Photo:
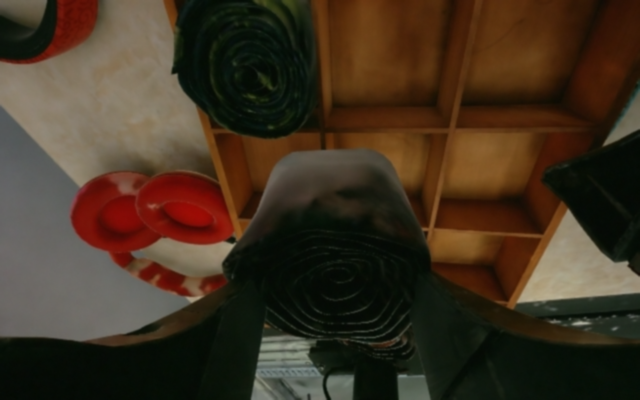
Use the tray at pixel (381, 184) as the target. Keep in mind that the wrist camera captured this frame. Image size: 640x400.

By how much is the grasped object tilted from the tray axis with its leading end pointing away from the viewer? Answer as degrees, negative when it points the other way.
1.0
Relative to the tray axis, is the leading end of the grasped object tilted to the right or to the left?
left
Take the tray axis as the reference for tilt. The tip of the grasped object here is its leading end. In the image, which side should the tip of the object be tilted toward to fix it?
Right
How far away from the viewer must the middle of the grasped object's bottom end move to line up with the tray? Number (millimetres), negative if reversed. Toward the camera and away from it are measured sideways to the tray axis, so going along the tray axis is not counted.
4
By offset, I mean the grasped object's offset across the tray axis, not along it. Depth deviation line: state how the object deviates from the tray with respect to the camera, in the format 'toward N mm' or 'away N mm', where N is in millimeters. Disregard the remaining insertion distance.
toward 4 mm
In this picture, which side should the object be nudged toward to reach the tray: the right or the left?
It should be nudged toward the right.
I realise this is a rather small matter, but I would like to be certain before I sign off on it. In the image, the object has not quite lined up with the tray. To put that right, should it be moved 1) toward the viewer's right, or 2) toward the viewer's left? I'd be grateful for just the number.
1
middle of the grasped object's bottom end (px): (332, 206)
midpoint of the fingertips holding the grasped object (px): (336, 257)
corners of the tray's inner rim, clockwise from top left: (324, 132), (448, 132), (429, 228), (330, 223)
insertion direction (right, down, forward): [0.15, -0.57, 0.81]
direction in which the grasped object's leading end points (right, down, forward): [0.03, -0.56, 0.83]
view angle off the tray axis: 31.8°
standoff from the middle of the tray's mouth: 37 mm
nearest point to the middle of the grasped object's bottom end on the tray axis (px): (382, 214)
